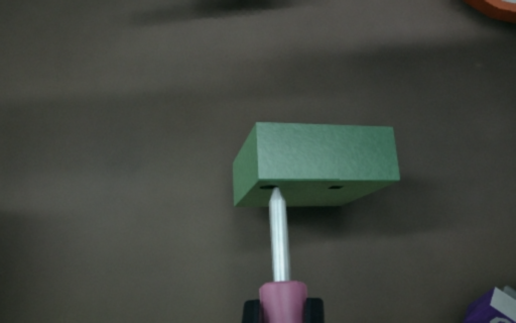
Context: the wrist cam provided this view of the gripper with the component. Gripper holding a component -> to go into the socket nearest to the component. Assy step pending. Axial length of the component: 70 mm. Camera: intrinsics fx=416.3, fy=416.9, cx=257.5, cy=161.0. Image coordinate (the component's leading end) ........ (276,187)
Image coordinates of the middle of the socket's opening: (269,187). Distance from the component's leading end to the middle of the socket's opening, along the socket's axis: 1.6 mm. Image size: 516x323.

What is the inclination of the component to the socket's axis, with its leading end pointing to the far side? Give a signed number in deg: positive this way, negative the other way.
+10

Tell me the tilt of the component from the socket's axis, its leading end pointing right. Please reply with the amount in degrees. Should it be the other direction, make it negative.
0

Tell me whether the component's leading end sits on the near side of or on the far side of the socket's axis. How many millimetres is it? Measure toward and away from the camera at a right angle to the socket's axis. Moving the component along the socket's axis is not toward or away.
Hard to tell from this view: somewhere between 12.0 mm to the near side and 1.0 mm to the near side. A closer look or another angle would help.

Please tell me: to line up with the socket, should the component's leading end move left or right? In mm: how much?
3.2 mm left

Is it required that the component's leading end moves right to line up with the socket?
No

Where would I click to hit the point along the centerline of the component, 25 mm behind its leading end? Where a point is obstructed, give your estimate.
(279,242)

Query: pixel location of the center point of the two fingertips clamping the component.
(286,319)

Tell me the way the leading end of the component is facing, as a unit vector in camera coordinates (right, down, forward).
[-0.04, -0.90, 0.42]

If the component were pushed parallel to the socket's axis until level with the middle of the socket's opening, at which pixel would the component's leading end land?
(276,184)

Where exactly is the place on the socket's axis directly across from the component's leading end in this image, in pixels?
(269,190)
